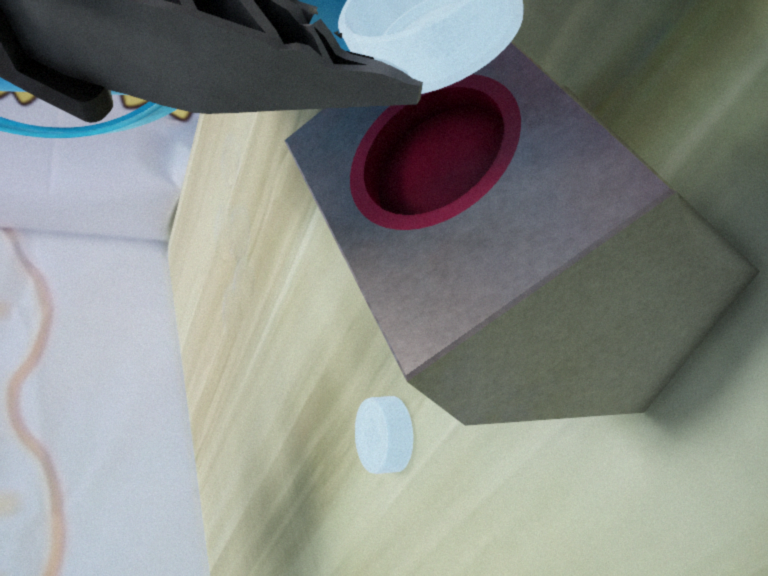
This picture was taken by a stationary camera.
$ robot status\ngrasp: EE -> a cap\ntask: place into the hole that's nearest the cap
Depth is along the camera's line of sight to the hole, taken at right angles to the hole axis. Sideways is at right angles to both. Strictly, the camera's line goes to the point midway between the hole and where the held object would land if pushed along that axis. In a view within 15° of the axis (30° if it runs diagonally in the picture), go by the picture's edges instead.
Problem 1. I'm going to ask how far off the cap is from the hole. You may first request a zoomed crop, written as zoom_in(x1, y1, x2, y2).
zoom_in(250, 0, 690, 440)
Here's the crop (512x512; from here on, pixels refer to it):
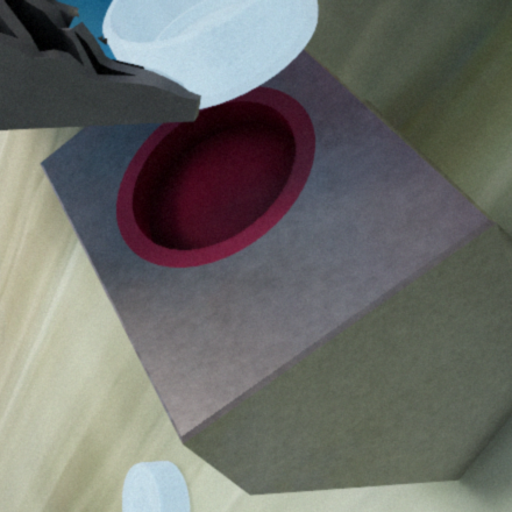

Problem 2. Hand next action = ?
Tilt the cap's tail end 7.2° left and 7.9° towards the camera, pivoting on its leading end. Move the cap 14.1 mm left and 8.3 mm away from the camera. Then slide it straight in.
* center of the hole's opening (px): (209, 173)
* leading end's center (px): (224, 50)
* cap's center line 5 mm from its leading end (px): (213, 24)
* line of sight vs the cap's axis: 62.2°
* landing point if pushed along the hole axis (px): (286, 155)
